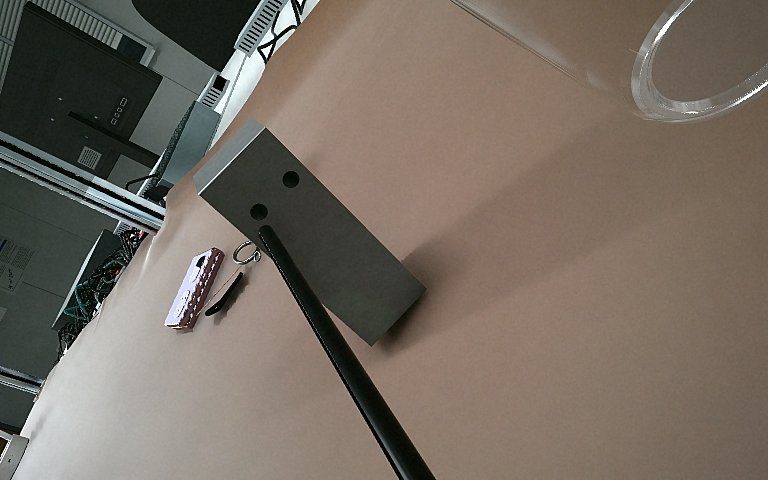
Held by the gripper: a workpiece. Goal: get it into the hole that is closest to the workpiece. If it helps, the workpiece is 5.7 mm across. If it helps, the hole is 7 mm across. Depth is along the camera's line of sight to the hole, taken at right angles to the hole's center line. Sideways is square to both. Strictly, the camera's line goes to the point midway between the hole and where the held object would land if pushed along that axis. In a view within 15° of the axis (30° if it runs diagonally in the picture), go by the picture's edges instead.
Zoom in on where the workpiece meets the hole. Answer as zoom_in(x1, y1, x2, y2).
zoom_in(210, 190, 310, 290)
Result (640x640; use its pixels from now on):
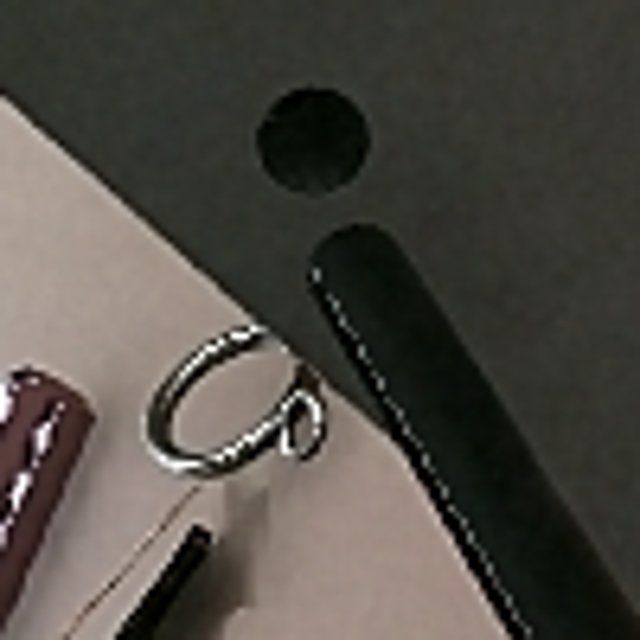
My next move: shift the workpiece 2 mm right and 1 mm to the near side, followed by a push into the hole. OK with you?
No. Tilt the workpiece's back end 6 degrees to the near side, pivoting on its leading end. Then make that move, and push it straight in.
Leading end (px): [357, 272]
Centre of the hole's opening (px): [313, 141]
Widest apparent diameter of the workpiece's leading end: 102 px
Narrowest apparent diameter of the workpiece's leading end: 92 px
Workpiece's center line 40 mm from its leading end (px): [532, 557]
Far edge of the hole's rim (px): [342, 187]
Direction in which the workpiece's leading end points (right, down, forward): [-0.38, -0.36, 0.86]
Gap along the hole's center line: 26 mm
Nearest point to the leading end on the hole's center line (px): [379, 245]
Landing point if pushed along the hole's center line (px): [293, 165]
